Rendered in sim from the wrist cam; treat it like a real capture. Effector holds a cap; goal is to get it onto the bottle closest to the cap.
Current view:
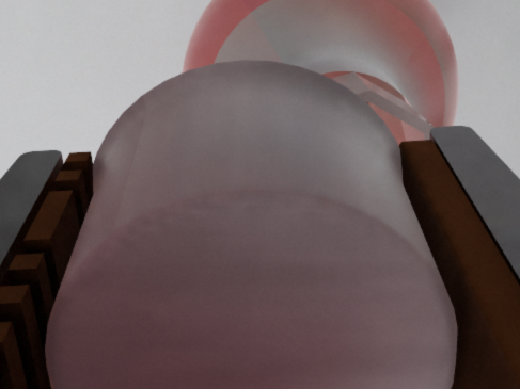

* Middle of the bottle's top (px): [355, 181]
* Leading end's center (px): [249, 213]
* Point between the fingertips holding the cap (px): [250, 212]
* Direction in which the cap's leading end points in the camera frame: [-0.02, -0.44, 0.90]
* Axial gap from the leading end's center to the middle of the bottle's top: 2.5 cm
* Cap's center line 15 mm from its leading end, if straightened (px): [246, 272]
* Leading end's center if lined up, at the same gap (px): [385, 247]
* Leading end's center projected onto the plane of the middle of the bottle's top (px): [253, 155]

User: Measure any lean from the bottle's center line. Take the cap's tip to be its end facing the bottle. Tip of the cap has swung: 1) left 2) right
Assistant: 1

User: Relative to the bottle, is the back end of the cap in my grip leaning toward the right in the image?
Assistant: Yes

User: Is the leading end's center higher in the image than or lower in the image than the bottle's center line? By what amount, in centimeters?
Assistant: 0.4 cm higher

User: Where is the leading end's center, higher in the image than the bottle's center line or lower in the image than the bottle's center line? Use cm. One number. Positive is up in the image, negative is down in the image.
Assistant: +0.4

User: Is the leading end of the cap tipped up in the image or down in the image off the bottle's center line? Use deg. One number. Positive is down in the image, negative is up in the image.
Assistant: -13

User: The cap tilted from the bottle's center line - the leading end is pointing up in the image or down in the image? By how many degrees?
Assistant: 13° up
